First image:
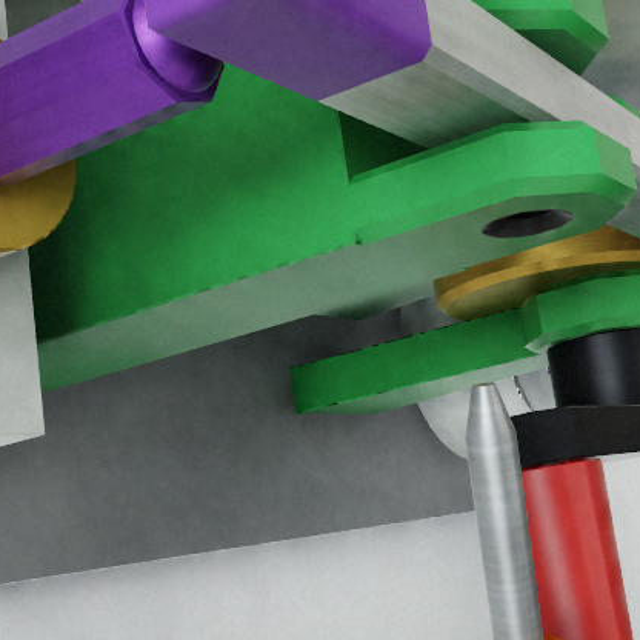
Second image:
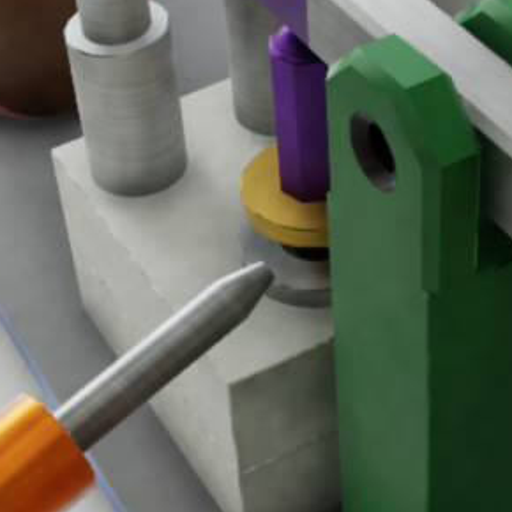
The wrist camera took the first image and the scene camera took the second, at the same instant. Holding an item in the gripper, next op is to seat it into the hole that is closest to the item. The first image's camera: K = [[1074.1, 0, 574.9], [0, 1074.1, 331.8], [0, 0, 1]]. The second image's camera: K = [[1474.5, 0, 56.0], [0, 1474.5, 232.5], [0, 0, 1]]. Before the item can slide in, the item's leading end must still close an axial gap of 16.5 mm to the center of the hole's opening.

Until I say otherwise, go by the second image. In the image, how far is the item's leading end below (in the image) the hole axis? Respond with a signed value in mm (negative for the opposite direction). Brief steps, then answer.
Leading end at [266, 270], hole at [372, 151]
Gap along the axis ≈ 16.5 mm
Pushed straight in, it lands at [382, 221]
Its miss has a component of 67.8 px down in the image
Scale that way ≈ 8.12 px/mm
Offset = 67.8 / 8.12 = 8.3 mm
Answer: 8.3

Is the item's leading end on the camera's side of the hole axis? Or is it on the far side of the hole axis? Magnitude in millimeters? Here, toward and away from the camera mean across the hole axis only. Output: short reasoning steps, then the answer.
The second image: leading end at [266, 270], hole at [372, 151]
The first image: leading end at [483, 384], hole at [527, 223]
Let g be the gap along the axis, d the offset away from the second image's camera, and s the offset downward in the second image
s ≈ 8.3 mm
In the second image it looks 17.3 mm out along the axis: 0.92 g + 0.4 d - 0.01 s = 17.3
In the first image it looks -8.1 mm across the axis (right is positive): -0.95 d - 0.32 s = -8.1
Solving: g = 16.4 mm, d = 5.7 mm
Answer: Far side, 5.7 mm

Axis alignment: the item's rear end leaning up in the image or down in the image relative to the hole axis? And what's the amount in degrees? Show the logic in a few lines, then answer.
Leading end at [266, 270]
30 mm back along its center line: [80, 422]
If it were straight, that would be at [44, 365]
The difference has a component of 66.2 px down in the image
At about 8.49 px/mm, that's 66.2 / 8.49 = 7.8 mm
Its rear end leans asin(7.8 / 30) = 15° that way, so its leading end points up in the image
Answer: Down, 15°

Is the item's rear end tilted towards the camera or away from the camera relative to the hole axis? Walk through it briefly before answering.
If it were straight, the item would be seen about 72° from end-on
It's seen about 70° from end-on
Its rear end leans 72 - 70 = 2° towards the camera, so its leading end points away from the camera
Answer: Towards

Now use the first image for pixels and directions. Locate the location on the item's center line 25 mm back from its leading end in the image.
[511, 591]

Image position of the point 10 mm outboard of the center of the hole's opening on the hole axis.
[541, 309]

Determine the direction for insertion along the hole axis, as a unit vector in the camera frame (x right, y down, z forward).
[-0.17, -0.97, 0.16]

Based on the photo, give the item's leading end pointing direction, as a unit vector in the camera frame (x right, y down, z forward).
[-0.13, -0.99, -0.10]

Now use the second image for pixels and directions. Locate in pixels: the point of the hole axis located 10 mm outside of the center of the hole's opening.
[300, 181]

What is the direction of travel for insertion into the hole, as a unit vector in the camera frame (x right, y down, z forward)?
[0.91, -0.37, 0.20]

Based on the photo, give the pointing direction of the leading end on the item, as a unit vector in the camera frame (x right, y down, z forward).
[0.77, -0.59, 0.25]

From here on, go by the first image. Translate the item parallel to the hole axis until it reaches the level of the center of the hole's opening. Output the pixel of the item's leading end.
[462, 248]

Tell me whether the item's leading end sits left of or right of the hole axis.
Left
